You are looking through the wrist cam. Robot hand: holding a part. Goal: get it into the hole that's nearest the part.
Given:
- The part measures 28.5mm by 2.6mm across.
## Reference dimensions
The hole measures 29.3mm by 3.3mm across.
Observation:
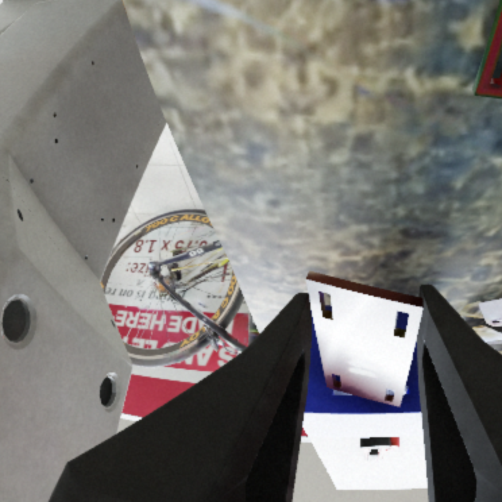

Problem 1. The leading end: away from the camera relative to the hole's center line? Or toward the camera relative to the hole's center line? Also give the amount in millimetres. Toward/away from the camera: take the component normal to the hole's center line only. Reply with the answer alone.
toward, 2.4 mm
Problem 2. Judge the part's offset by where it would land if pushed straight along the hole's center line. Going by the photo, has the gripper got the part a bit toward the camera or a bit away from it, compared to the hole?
A bit toward the camera, 2.4 mm.
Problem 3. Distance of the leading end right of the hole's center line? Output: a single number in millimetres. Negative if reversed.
-2.6
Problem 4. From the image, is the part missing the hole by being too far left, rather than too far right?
Yes
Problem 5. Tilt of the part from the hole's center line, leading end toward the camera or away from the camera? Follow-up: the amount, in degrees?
toward, 3°
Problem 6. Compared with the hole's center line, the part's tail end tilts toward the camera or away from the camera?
away
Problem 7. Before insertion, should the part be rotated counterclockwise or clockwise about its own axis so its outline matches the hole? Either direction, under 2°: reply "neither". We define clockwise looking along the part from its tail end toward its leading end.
counterclockwise
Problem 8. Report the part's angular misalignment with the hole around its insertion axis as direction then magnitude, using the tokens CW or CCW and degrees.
CW 17
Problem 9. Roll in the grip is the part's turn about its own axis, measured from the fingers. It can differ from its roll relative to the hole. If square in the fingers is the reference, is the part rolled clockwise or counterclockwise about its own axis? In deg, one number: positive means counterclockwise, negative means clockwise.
-16
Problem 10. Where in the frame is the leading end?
(364, 394)
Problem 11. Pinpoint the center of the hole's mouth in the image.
(371, 391)
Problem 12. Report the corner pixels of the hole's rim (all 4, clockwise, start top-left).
(333, 387), (408, 386), (409, 394), (332, 394)
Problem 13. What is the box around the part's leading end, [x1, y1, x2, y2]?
[327, 381, 401, 406]
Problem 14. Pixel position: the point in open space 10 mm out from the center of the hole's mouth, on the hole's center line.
(371, 384)
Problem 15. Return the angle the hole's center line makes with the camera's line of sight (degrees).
16°
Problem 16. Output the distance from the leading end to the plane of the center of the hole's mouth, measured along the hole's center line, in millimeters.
2.6 mm
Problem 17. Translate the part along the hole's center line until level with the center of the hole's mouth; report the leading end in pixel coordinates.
(363, 396)
